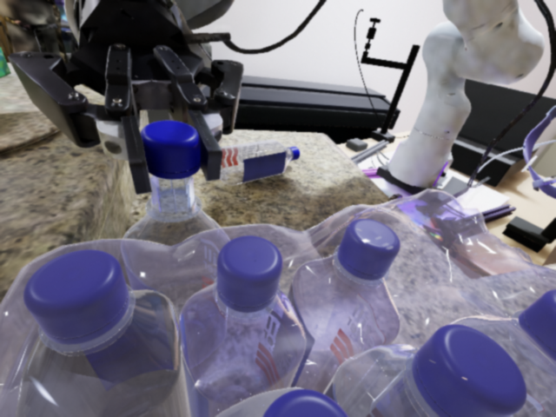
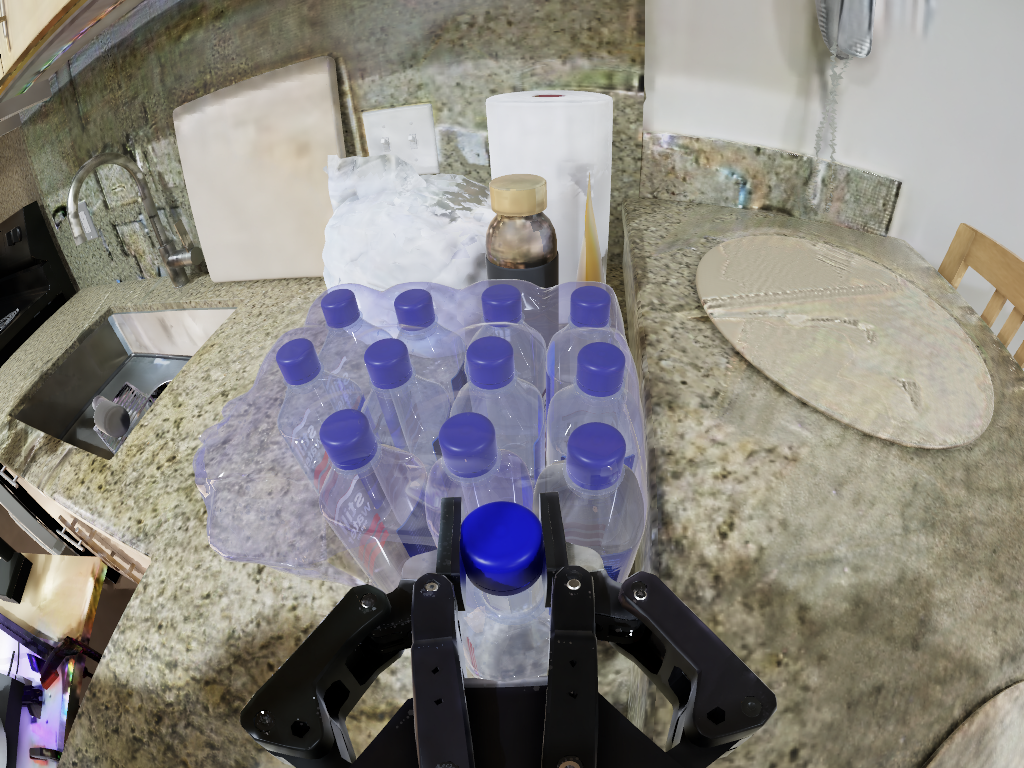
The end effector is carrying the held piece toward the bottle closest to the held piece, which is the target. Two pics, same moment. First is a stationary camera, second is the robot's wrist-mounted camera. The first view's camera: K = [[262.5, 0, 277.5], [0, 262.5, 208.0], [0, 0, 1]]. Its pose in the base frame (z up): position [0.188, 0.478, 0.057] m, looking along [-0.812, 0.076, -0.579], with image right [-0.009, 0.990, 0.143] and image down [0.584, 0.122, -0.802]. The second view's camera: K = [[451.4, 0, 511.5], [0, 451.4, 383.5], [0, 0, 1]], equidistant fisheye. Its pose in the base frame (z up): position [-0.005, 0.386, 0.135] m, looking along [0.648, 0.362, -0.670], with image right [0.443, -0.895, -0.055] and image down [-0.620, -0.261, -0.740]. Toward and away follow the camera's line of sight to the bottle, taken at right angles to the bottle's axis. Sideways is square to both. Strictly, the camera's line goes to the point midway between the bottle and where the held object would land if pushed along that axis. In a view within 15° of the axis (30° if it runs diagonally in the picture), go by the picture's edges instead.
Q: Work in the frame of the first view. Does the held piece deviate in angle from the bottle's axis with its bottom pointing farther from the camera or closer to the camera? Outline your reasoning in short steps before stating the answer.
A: Bottom at (173,164)
20 mm back along its center line: (170,131)
If it were straight, that would be at (170,129)
The difference has a component of 1.3 px closer to the camera
At about 0.73 px/mm, that's 1.3 / 0.73 = 1.8 mm
Its top leans asin(1.8 / 20) = 5° that way, so its bottom points farther from the camera
Final answer: Farther
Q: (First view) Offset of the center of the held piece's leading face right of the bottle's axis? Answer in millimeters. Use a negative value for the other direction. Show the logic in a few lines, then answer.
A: Bottom at (173,164), bottle at (171,178)
Gap along the axis ≈ 8.9 mm
Pushed straight on, it lands at (174,178)
Its miss has a component of 3.1 px right
Scale that way ≈ 1.85 px/mm
Offset = 3.1 / 1.85 = 1.7 mm
Final answer: 1.7
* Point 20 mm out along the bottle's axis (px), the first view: (168,146)
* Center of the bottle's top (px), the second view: (510,571)
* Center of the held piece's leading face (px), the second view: (504,561)
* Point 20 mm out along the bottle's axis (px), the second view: (507,547)
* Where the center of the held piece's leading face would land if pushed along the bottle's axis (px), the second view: (505,571)
